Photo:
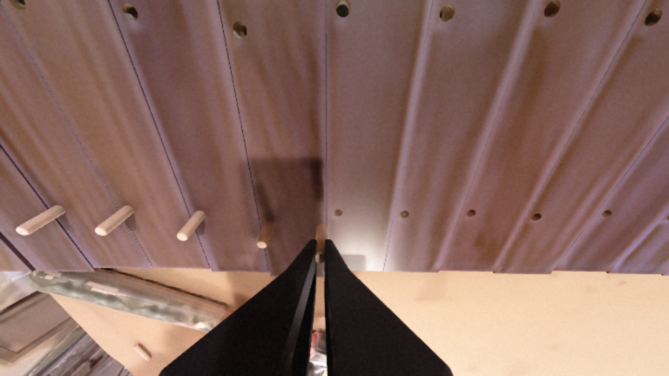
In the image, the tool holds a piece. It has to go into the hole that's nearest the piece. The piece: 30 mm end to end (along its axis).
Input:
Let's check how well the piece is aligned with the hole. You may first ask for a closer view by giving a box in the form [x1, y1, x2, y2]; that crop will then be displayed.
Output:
[270, 190, 370, 290]
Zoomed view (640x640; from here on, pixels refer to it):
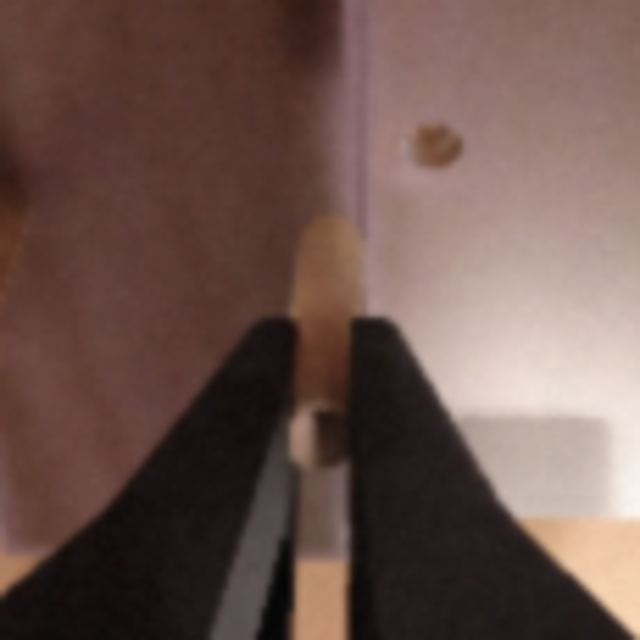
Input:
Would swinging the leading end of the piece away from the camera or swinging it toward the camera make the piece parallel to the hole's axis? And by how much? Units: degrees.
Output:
toward, 15°
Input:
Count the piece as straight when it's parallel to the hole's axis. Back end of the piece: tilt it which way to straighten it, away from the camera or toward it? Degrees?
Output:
Away from the camera, 15°
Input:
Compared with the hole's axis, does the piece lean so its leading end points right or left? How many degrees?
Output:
left, 1°
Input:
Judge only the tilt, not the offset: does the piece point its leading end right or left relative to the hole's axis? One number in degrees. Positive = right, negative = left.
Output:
-1
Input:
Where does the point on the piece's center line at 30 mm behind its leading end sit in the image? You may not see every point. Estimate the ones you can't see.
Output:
[320, 439]
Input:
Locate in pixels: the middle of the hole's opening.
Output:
[432, 146]
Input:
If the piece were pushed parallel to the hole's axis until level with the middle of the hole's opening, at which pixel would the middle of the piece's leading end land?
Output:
[337, 172]
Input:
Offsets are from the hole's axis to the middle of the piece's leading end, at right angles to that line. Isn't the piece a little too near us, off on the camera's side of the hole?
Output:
No
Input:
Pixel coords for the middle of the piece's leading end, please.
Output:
[332, 241]
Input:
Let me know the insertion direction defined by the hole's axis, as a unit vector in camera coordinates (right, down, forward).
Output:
[0.00, -0.52, 0.86]
